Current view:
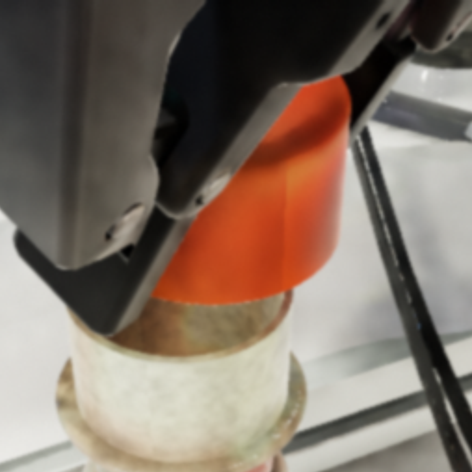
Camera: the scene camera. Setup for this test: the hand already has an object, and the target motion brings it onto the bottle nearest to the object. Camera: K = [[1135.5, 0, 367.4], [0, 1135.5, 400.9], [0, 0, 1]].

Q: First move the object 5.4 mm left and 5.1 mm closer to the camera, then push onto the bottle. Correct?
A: Yes. It's already straight, so go ahead.
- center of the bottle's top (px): (179, 286)
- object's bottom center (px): (211, 223)
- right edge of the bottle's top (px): (294, 285)
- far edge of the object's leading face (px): (208, 151)
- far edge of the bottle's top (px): (179, 218)
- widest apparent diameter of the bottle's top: 229 px
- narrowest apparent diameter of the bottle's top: 144 px
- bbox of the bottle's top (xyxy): [63, 218, 292, 363]
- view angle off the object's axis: 54°
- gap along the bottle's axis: 9.1 mm
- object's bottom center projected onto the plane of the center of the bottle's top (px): (211, 266)
